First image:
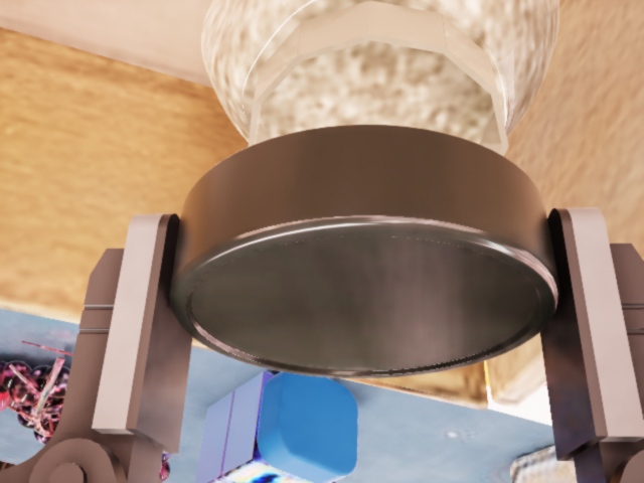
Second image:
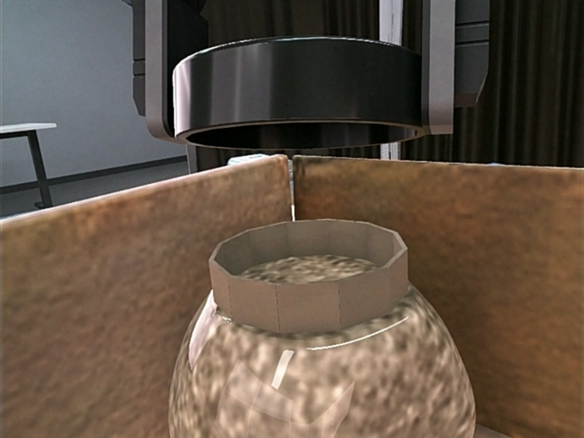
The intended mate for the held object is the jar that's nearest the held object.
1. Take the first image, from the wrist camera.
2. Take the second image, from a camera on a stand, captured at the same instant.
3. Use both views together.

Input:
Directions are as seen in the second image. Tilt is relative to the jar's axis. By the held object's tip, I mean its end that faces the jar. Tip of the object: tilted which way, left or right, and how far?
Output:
2.9° to the left
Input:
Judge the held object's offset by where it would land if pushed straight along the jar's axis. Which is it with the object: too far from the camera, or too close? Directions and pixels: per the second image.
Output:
Too close to the camera, 7.6 mm.
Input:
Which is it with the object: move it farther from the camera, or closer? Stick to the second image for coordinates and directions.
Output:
Move it farther from the camera, 7.6 mm.
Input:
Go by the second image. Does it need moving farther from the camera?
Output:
Yes.
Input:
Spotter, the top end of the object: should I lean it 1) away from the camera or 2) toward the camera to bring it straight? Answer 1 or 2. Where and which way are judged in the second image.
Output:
2
